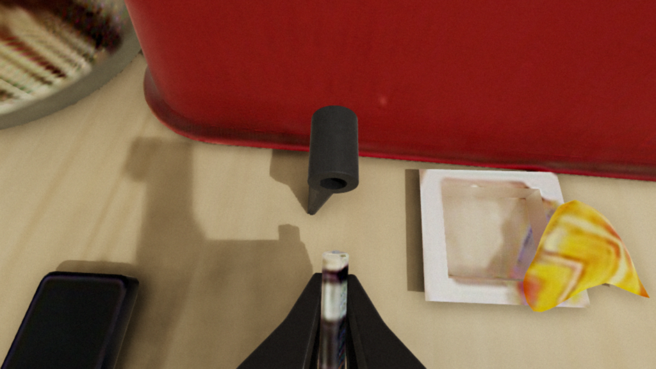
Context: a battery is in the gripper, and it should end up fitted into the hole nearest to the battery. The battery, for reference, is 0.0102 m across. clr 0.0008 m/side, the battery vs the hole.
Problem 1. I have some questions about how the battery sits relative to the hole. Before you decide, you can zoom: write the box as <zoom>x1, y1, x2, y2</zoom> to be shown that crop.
<zoom>190, 139, 420, 369</zoom>
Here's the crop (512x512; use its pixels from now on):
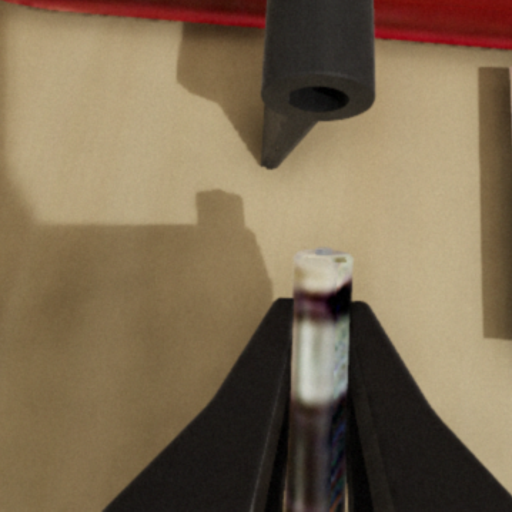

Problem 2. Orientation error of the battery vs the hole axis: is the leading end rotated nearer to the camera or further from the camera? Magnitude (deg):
20° nearer

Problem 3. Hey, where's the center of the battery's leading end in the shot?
[323, 248]

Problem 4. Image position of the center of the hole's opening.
[318, 99]

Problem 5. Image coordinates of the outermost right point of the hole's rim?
[349, 100]

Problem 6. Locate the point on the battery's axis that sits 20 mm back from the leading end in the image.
[319, 366]

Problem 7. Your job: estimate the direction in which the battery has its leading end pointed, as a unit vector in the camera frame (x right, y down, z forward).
[0.04, -1.00, 0.07]

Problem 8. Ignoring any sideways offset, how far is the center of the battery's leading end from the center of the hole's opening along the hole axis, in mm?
28.5 mm

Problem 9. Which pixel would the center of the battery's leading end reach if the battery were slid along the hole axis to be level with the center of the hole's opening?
[326, 99]

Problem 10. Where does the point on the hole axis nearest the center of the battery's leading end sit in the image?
[314, 248]

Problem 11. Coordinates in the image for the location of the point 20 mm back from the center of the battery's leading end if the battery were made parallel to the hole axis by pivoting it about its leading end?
[321, 374]
